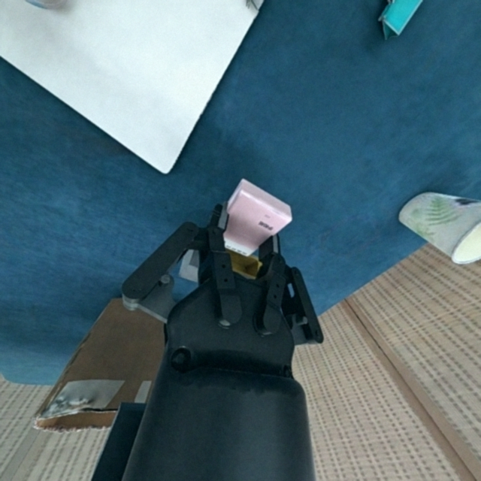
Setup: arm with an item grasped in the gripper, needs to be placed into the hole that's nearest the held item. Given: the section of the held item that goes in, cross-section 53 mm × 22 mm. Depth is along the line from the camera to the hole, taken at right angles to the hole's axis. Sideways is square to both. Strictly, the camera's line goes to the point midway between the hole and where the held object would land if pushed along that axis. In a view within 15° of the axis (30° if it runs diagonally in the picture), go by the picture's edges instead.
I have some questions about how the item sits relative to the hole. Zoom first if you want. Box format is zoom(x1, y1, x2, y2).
zoom(170, 170, 310, 310)
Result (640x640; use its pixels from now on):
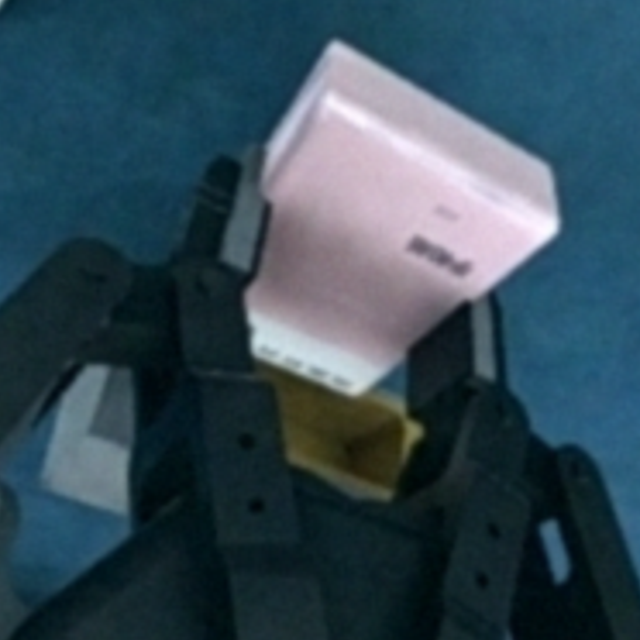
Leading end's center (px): (275, 334)
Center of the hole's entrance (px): (320, 419)
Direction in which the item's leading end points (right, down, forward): [-0.49, 0.52, 0.70]
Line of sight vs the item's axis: 43°
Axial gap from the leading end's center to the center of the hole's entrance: 4 mm
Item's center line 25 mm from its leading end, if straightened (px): (328, 288)
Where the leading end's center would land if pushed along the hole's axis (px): (268, 340)

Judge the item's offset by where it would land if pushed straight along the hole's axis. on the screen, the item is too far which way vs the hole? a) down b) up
b

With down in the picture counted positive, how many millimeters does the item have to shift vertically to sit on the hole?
25 mm

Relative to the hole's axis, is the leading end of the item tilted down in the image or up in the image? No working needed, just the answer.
Down

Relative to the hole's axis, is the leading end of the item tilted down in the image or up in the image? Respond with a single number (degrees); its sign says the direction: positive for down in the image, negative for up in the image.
6

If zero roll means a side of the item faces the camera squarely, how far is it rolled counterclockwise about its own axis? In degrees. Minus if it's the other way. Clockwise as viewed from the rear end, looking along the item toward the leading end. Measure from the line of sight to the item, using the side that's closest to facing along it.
23

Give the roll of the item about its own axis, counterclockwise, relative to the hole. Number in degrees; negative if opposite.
-2
